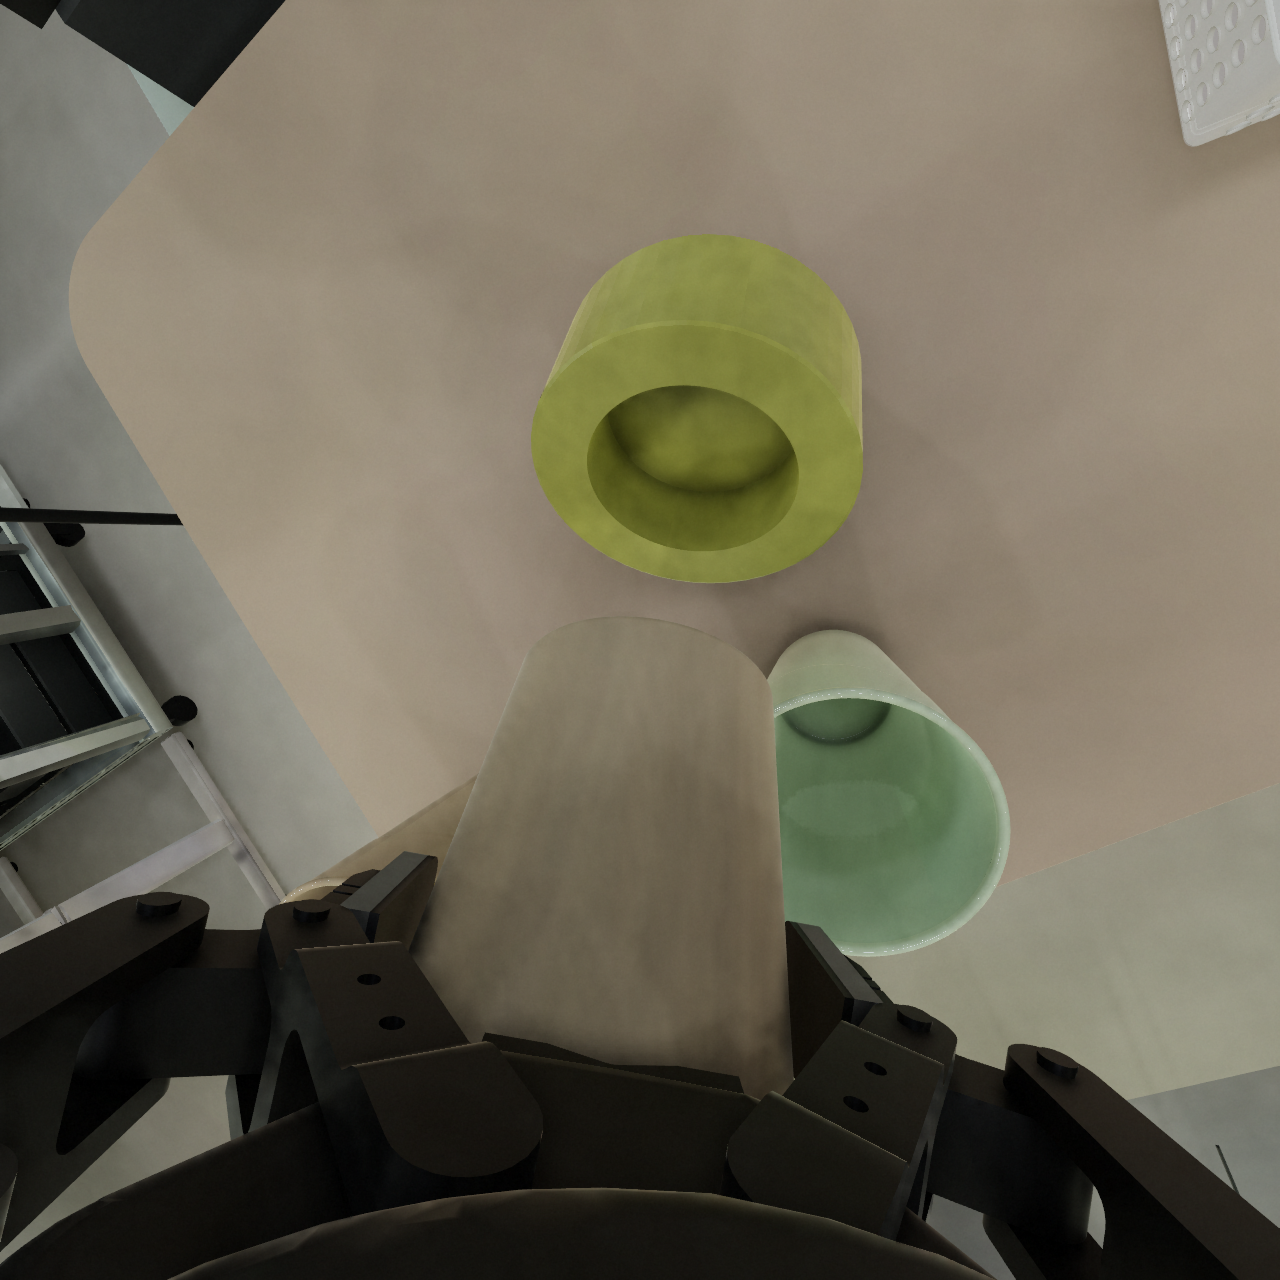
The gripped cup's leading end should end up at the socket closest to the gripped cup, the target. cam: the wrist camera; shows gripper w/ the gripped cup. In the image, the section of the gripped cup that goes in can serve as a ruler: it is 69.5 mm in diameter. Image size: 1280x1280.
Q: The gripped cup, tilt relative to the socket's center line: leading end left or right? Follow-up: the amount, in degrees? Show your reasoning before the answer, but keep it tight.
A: Leading end at (646, 690)
50 mm back along its center line: (613, 886)
If it were straight, that would be at (606, 887)
The difference has a component of 6.7 px right
At about 4.61 px/mm, that's 6.7 / 4.61 = 1.5 mm
Its rear end leans asin(1.5 / 50) = 2° that way, so its leading end points left
Answer: left, 2°

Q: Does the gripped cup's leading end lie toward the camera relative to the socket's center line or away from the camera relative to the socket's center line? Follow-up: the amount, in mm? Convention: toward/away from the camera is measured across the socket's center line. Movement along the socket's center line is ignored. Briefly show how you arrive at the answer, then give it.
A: Leading end at (646, 690), socket at (690, 479)
Gap along the axis ≈ 94.7 mm
Pushed straight in, it lands at (693, 451)
Its miss has a component of 28.2 px toward the camera
Scale that way ≈ 2.25 px/mm
Offset = 28.2 / 2.25 = 12.5 mm
Answer: toward, 12.5 mm

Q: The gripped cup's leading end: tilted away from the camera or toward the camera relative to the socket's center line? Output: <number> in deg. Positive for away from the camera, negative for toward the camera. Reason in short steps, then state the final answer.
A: If it were straight, the gripped cup would be seen about 61° from end-on
It's seen about 59° from end-on
Its rear end leans 61 - 59 = 2° toward the camera, so its leading end points away from the camera
Answer: 2
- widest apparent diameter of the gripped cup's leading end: 250 px
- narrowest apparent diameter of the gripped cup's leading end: 132 px
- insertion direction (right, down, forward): [0.18, -0.82, 0.55]
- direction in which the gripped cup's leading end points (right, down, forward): [0.14, -0.80, 0.58]
